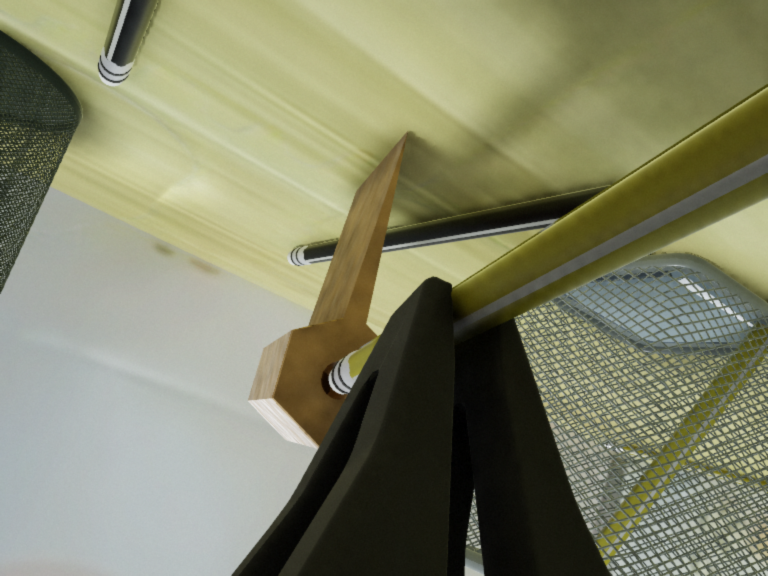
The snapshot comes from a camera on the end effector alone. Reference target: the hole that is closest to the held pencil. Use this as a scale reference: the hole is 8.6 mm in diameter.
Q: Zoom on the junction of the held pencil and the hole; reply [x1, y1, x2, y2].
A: [310, 310, 410, 410]
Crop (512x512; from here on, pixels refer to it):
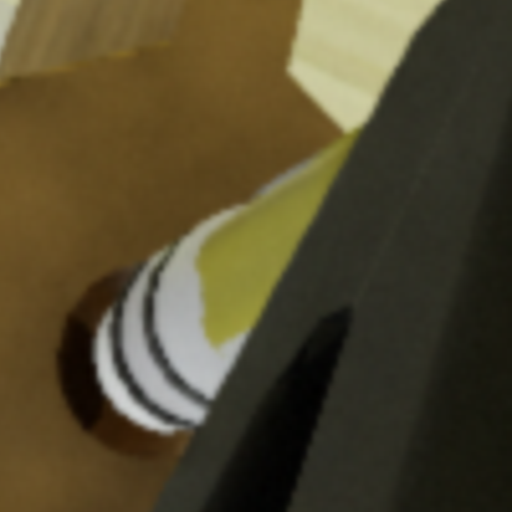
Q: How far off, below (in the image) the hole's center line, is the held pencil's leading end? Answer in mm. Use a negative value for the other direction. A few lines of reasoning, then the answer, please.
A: Leading end at (165, 357), hole at (154, 360)
Gap along the axis ≈ 2.1 mm
Pushed straight in, it lands at (154, 359)
Its miss has a component of 1.6 px toward the top of the picture
Scale that way ≈ 22.97 px/mm
Offset = 1.6 / 22.97 = 0.1 mm
Final answer: -0.1
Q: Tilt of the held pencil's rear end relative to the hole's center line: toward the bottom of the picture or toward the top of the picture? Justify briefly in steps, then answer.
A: Leading end at (165, 357)
10 mm back along its center line: (233, 319)
If it were straight, that would be at (221, 347)
The difference has a component of 28.5 px toward the top of the picture
At about 24.66 px/mm, that's 28.5 / 24.66 = 1.2 mm
Its rear end leans asin(1.2 / 10) = 7° that way, so its leading end points toward the bottom of the picture
Final answer: up
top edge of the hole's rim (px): (155, 261)
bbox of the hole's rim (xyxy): [56, 261, 250, 461]
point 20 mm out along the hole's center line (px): (270, 341)
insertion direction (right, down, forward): [-0.28, 0.16, 0.95]
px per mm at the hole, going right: 22.3
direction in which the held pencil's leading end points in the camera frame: [-0.33, 0.27, 0.90]
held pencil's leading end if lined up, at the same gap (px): (165, 358)
